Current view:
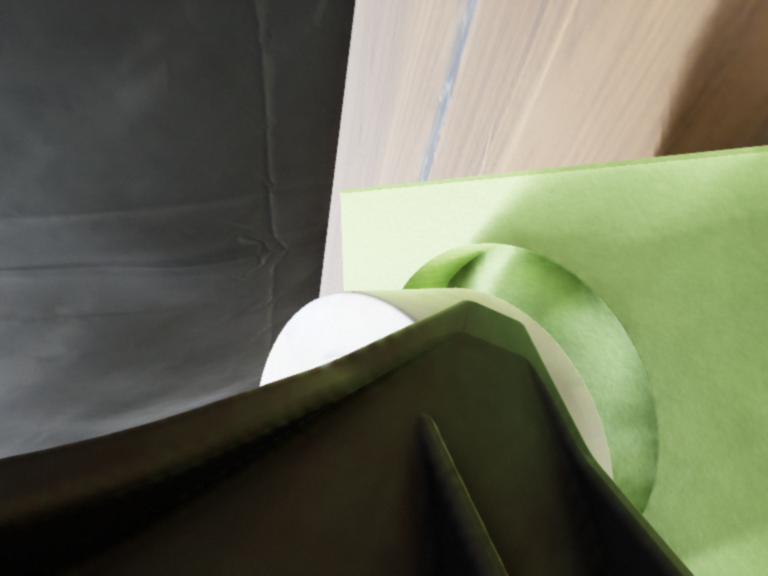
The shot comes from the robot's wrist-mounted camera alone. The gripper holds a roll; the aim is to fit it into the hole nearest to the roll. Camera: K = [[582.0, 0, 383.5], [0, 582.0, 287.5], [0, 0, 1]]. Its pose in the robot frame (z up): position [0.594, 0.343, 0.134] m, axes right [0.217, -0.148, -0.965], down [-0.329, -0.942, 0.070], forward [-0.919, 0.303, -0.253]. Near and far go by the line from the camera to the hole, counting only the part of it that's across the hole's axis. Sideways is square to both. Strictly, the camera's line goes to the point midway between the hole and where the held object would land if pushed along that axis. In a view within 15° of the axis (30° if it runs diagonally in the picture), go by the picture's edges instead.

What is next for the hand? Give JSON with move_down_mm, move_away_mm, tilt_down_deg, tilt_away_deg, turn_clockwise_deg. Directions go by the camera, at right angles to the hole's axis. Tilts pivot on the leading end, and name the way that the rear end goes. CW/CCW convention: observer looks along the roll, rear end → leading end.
{"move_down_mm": -5.7, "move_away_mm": -6.7, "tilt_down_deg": 4, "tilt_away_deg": 0, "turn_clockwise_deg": 0}
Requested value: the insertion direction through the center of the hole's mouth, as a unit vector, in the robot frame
[-0.45, 0.19, -0.87]
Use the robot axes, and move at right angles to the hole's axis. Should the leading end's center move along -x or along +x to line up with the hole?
+x
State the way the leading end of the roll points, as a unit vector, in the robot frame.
[-0.44, 0.11, -0.89]
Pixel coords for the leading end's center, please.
(457, 450)
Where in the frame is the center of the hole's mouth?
(490, 405)
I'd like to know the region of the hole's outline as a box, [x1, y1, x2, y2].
[378, 243, 658, 572]
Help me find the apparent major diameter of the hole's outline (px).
344
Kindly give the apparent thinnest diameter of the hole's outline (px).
261
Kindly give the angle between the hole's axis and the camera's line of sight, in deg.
39
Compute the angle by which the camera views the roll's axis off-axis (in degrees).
44
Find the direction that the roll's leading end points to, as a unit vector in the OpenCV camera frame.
[0.75, -0.02, 0.66]
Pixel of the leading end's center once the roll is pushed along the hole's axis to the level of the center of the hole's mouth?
(479, 441)
